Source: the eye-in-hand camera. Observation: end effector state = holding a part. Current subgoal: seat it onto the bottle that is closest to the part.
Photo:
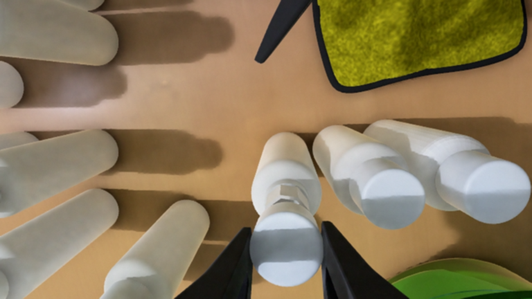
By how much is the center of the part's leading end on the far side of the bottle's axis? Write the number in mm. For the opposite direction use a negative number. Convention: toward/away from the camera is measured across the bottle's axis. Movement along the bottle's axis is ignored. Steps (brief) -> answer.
Leading end at [286, 233], bottle at [286, 217]
Gap along the axis ≈ 8.8 mm
Pushed straight on, it lands at [286, 223]
Its miss has a component of 6.7 px further from the camera
Scale that way ≈ 2.21 px/mm
Offset = 6.7 / 2.21 = 3.0 mm
Answer: 3.0

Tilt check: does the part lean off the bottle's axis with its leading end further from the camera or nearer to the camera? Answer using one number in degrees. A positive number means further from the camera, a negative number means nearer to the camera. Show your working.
If it were straight, the part would be seen about 26° from end-on
It's seen about 13° from end-on
Its tail end leans 26 - 13 = 13° nearer to the camera, so its leading end points further from the camera
Answer: 13
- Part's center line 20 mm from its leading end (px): [286, 247]
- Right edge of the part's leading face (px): [318, 233]
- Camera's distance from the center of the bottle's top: 13.8 cm
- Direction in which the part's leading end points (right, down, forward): [0.07, 0.03, 1.00]
